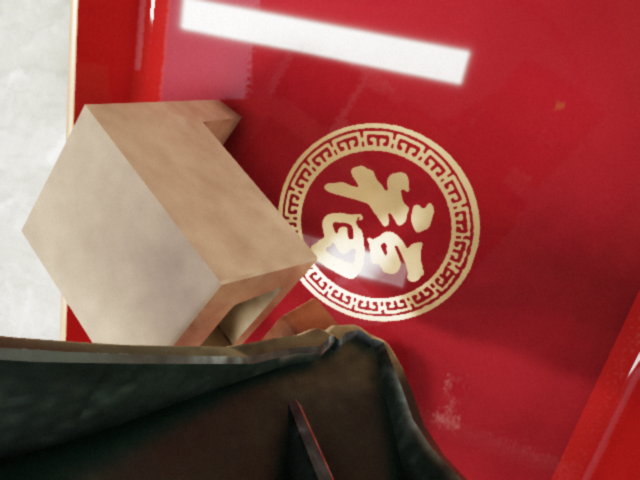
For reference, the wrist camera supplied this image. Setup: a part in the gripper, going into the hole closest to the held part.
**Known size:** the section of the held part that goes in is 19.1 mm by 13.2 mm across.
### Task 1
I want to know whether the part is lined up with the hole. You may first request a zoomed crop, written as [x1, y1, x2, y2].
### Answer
[140, 230, 360, 450]
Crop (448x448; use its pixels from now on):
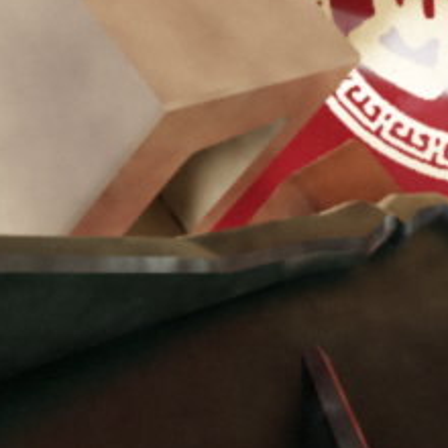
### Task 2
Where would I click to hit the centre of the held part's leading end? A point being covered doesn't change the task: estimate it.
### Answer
[276, 198]
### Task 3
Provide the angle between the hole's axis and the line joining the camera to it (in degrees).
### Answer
75 degrees
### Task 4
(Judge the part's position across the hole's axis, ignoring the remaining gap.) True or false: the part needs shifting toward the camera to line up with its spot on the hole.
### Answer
True
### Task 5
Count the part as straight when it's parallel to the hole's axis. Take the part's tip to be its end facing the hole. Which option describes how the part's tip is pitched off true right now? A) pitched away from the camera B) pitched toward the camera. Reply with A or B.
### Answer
A
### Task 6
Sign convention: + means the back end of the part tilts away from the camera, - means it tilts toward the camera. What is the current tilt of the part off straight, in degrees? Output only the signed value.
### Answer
-4
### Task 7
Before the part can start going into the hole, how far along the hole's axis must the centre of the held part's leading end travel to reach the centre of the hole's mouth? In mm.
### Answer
4.0 mm
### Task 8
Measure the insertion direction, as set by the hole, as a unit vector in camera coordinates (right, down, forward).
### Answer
[-0.63, -0.73, 0.28]
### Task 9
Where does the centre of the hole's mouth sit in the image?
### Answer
[193, 194]
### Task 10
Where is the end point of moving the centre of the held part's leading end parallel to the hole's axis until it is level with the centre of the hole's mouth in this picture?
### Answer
[255, 170]
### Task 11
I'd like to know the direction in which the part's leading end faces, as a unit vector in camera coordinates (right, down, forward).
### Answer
[-0.62, -0.70, 0.35]
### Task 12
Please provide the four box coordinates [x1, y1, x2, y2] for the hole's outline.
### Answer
[101, 114, 292, 264]
